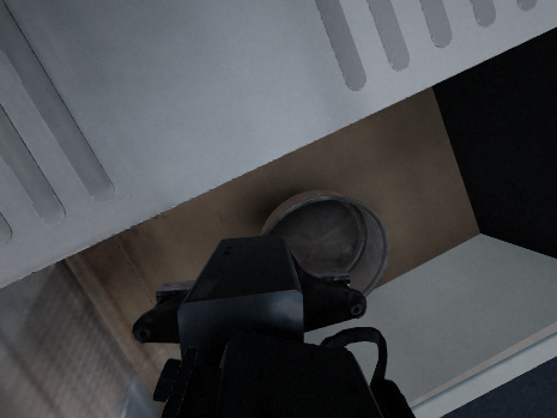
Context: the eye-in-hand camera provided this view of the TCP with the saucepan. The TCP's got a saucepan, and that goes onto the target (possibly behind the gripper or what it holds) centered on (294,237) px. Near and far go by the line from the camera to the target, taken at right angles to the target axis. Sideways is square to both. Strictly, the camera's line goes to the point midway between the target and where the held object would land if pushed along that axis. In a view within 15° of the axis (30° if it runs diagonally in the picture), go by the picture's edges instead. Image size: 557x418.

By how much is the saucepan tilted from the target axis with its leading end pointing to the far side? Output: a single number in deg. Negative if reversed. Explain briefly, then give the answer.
If it were straight, the saucepan would be seen about 23° from end-on
It's seen about 34° from end-on
Its tail end leans 34 - 23 = 11° to the far side, so its leading end points to the near side
Answer: -11
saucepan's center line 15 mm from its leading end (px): [319, 250]

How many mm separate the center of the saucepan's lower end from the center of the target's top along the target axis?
Unclear at this size: probably 0 to 22 mm. A closer look would settle it.
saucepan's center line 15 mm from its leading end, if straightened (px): [318, 247]
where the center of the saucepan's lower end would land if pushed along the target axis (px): [311, 235]
